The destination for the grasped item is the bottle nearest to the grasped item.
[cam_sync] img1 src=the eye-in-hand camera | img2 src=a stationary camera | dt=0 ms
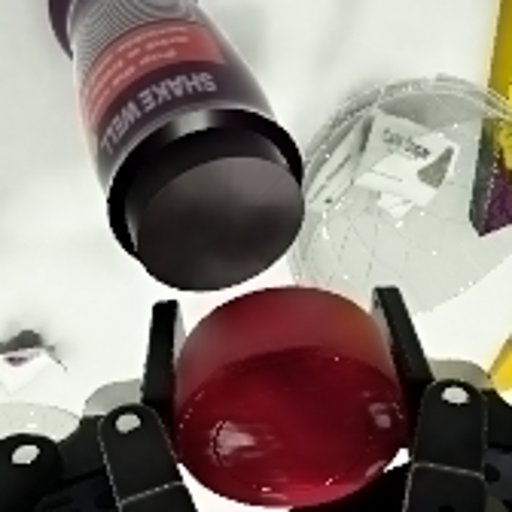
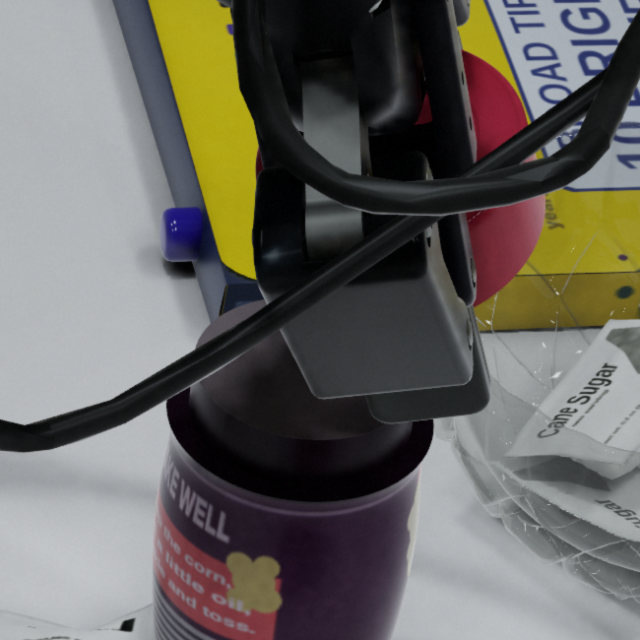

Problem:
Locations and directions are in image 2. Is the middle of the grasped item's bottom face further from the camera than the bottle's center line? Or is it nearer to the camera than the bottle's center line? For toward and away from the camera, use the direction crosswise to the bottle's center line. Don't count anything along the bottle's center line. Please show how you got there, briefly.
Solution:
Image 2: leading end at (409, 219), bottle at (306, 367)
Image 1: leading end at (283, 372), bottle at (223, 232)
Let g be the gap along the axis, d the offset away from image 2's camera, and s the offset to the right in image 2
s ≈ 14.8 mm
In image 2 it looks 29.0 mm out along the axis: 0.78 g + 0.62 d - 0.01 s = 29.0
In image 1 it looks -0.5 mm across the axis (right is positive): 0.95 d - 0.32 s = -0.5
Solving: g = 33.8 mm, d = 4.5 mm
Answer: further
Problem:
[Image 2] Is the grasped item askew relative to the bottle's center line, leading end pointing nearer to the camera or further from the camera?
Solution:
further
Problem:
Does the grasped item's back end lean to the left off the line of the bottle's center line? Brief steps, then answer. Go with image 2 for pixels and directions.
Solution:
Leading end at (409, 219)
10 mm back along its center line: (400, 185)
If it were straight, that would be at (416, 174)
The difference has a component of 14.4 px to the left
At about 5.59 px/mm, that's 14.4 / 5.59 = 2.6 mm
Its back end leans asin(2.6 / 10) = 15° that way, so its leading end points to the right
Answer: yes
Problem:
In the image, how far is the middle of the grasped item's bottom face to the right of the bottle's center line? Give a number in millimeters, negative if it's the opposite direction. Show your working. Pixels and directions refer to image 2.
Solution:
Leading end at (409, 219), bottle at (306, 367)
Gap along the axis ≈ 33.6 mm
Pushed straight on, it lands at (387, 363)
Its miss has a component of 79.8 px to the right
Scale that way ≈ 5.39 px/mm
Offset = 79.8 / 5.39 = 14.8 mm
Answer: 14.8
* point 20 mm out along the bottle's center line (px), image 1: (250, 293)
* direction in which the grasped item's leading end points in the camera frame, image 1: [-0.06, -0.67, 0.74]
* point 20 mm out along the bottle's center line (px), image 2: (318, 281)
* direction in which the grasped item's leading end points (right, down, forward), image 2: [0.23, 0.55, 0.80]
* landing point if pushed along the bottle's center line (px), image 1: (238, 270)
